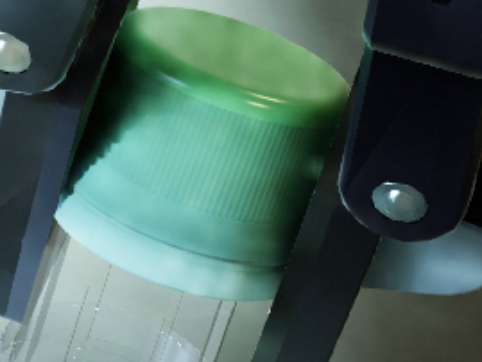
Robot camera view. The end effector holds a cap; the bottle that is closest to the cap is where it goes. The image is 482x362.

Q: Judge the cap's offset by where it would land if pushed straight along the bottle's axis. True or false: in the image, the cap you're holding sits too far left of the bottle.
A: False

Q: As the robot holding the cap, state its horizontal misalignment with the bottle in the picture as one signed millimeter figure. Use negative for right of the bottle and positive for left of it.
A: -2 mm

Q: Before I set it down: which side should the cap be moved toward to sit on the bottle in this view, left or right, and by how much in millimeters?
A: Left, 2 millimeters

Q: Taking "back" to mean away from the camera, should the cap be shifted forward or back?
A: forward

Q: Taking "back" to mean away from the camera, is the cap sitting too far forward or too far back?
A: too far back

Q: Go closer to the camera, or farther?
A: Closer.

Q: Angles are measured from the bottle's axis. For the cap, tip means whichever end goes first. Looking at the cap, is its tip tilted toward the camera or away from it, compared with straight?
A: toward

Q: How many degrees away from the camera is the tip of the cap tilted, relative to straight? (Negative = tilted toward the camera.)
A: -10°
